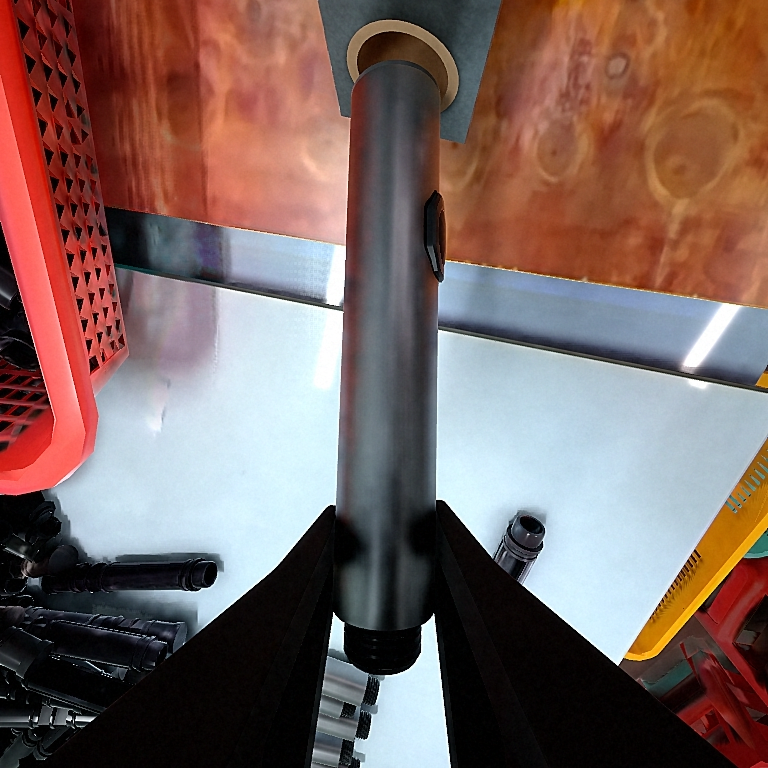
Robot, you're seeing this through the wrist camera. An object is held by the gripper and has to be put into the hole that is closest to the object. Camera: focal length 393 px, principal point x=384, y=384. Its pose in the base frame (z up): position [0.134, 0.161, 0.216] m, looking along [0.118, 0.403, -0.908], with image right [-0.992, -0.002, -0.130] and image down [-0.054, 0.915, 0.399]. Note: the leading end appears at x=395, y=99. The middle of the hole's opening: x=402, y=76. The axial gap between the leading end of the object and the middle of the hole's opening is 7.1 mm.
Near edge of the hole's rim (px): x=413, y=35
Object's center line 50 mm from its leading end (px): x=391, y=264
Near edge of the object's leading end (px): x=405, y=59
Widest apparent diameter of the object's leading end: 89 px
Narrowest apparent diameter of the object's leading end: 74 px
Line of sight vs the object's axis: 48 deg
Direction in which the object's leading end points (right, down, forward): [0.03, -0.99, 0.11]
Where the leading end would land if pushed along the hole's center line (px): x=401, y=76
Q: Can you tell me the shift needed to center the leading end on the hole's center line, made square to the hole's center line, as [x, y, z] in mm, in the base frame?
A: [-0.2, -0.1, 0.3]
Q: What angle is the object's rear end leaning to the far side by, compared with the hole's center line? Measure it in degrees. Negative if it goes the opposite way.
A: -7
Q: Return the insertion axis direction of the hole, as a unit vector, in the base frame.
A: [-0.19, -0.87, -0.45]
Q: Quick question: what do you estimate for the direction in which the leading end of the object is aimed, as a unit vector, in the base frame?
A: [0.04, -0.87, -0.50]
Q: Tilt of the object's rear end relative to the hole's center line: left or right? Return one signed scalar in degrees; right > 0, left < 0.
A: 12
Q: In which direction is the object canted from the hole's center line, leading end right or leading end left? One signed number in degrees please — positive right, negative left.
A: -12
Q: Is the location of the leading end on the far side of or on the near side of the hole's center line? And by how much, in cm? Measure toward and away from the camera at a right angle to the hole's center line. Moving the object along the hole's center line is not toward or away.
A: Far side, 0.03 cm
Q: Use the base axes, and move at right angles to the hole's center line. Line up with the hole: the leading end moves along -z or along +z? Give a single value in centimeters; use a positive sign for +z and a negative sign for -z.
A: 0.03
